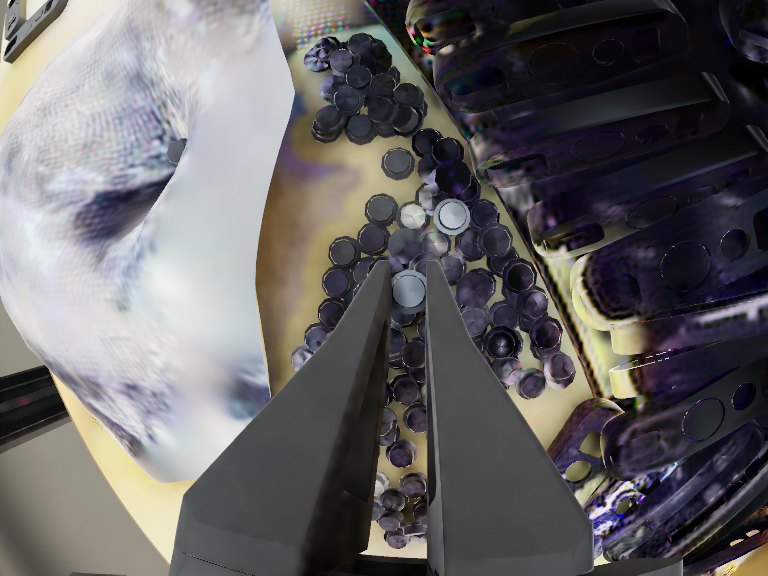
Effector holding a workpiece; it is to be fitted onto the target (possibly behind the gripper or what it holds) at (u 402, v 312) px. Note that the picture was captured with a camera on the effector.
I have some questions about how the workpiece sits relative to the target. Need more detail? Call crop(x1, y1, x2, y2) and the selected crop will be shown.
crop(340, 220, 460, 340)
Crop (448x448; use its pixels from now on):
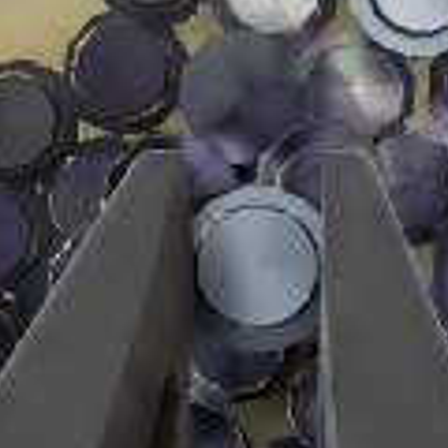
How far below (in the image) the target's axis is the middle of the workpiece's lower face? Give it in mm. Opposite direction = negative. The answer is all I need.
-8.8
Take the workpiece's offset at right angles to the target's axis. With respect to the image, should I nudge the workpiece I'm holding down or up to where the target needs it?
down
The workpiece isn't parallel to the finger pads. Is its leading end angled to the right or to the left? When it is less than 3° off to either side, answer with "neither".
neither
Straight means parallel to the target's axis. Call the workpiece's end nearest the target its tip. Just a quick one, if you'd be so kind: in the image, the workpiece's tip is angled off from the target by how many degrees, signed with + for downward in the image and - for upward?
+7°
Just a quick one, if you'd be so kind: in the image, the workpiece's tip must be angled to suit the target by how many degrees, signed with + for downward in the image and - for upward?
-7°
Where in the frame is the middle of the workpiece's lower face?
(259, 270)
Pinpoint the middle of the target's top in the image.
(233, 344)
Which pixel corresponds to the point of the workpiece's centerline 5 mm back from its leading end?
(256, 266)
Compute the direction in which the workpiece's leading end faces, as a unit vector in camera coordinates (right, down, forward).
[0.10, 0.07, 0.99]
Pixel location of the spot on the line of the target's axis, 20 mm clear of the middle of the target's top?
(220, 375)
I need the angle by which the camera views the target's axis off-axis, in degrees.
8°
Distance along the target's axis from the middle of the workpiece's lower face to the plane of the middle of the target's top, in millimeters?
Unclear when looking along the axis: roughly 12 to 27 mm. A side view would help.
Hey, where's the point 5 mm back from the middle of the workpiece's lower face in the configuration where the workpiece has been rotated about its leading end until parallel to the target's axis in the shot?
(256, 275)
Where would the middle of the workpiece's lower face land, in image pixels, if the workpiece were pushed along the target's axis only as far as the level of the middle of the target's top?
(267, 253)
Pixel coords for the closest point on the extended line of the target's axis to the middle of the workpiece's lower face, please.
(219, 379)
